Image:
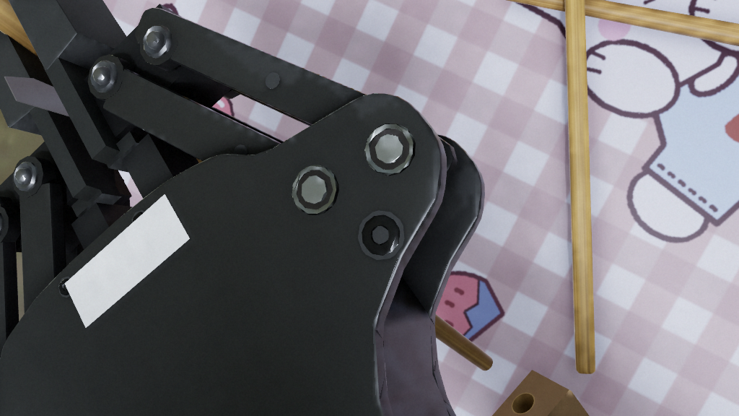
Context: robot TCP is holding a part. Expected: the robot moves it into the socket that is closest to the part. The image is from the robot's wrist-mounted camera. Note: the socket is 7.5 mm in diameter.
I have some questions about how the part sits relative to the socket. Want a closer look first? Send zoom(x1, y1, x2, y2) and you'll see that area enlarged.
zoom(410, 266, 560, 416)
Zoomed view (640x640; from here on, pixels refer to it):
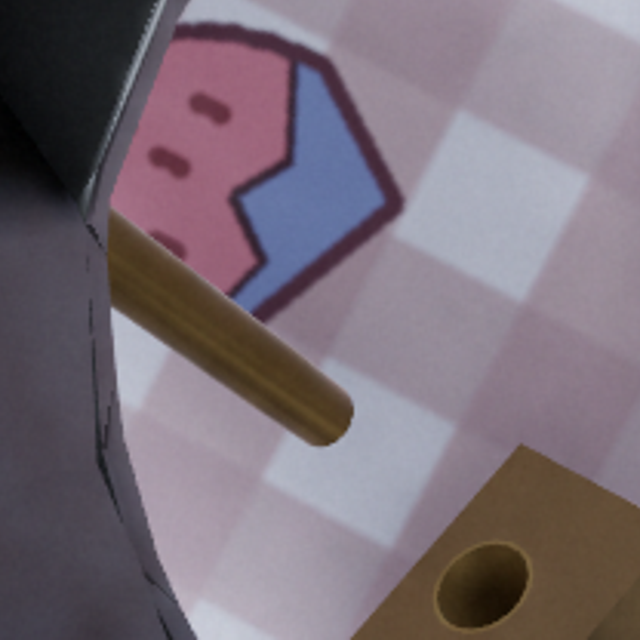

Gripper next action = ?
Swing the part's back end 9 deg right and 16 deg away from the camera, pivoting on its leading end. Shift the part 1.3 mm right and 7.1 mm toward the camera. Then slide it straight in.
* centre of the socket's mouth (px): (482, 586)
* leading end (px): (330, 420)
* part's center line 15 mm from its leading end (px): (227, 343)
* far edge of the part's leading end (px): (312, 398)
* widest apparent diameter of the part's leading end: 67 px
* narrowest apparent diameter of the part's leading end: 55 px
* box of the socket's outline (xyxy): [437, 544, 528, 628]
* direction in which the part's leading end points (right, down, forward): [0.61, 0.52, 0.60]
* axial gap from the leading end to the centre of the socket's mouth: 15.1 mm
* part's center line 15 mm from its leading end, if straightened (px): (228, 290)
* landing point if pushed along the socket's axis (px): (427, 544)
